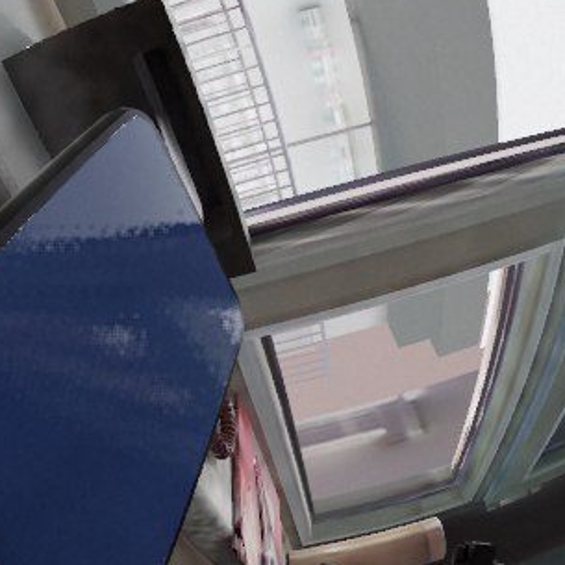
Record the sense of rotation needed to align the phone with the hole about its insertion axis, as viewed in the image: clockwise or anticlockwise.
clockwise
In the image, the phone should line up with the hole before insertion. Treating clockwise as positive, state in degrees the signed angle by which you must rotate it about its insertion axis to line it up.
+6°
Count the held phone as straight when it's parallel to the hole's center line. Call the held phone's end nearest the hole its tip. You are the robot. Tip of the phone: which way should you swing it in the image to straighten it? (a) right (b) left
b
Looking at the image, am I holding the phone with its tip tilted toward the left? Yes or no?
No
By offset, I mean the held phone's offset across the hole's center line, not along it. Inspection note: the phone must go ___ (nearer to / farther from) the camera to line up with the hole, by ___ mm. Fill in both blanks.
Nearer to, 4 mm
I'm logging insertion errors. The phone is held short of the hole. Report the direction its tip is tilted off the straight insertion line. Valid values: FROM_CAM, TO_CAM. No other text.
TO_CAM
